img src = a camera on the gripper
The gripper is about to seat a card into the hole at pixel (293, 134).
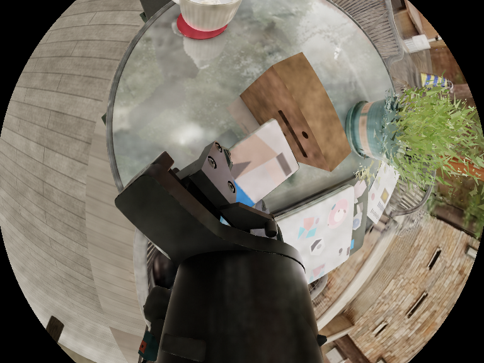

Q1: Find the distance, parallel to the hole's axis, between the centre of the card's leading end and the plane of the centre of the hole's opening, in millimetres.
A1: 22.4 mm

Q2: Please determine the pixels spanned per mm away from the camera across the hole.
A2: 0.4

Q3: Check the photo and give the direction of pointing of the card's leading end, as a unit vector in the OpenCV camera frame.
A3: [0.79, -0.61, 0.05]

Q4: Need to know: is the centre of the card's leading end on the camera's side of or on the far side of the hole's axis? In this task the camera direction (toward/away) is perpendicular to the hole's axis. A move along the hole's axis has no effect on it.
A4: camera's side

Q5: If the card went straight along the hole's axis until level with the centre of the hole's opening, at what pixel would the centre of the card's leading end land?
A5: (302, 132)

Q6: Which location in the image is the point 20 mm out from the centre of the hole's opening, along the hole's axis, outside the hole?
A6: (281, 144)

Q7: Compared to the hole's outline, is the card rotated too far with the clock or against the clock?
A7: with
